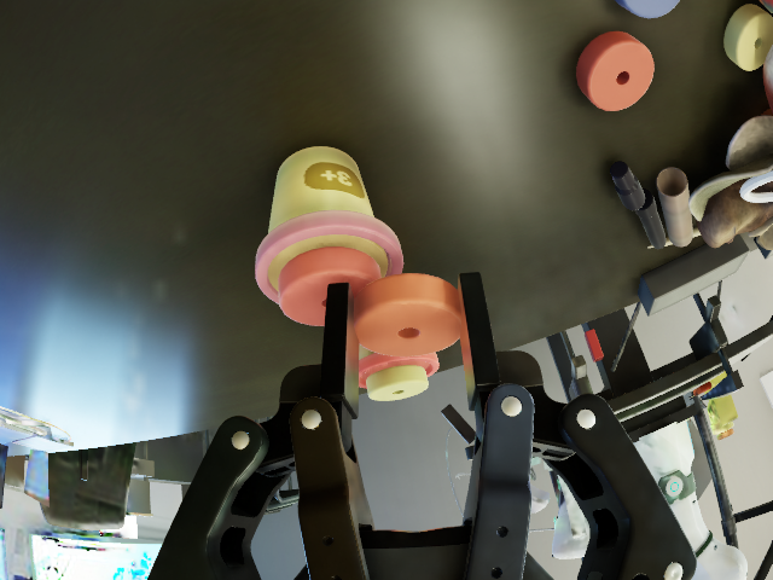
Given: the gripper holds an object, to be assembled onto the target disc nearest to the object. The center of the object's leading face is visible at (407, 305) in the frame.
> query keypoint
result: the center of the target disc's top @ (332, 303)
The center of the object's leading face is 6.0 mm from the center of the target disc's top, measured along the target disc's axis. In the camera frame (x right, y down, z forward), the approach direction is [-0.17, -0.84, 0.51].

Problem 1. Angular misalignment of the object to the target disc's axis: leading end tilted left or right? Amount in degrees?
right, 8.6°
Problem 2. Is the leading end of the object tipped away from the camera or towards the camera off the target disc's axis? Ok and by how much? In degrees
away, 4.6°
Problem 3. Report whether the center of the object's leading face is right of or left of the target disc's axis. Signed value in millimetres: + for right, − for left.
25
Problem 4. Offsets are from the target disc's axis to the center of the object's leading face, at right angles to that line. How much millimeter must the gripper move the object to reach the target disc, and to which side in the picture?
25 mm to the left
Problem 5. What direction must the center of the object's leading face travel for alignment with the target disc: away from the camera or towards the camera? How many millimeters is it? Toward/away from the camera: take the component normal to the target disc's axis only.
away, 1 mm
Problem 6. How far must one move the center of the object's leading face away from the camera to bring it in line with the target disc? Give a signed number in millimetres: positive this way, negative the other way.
1
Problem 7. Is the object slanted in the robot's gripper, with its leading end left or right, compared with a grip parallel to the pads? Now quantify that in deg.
right, 0.2°
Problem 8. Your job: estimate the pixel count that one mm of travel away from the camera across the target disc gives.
1.5
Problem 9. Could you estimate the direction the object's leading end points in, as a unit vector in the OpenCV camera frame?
[-0.01, -0.82, 0.58]
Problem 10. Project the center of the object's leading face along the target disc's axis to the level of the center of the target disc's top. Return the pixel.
(404, 290)
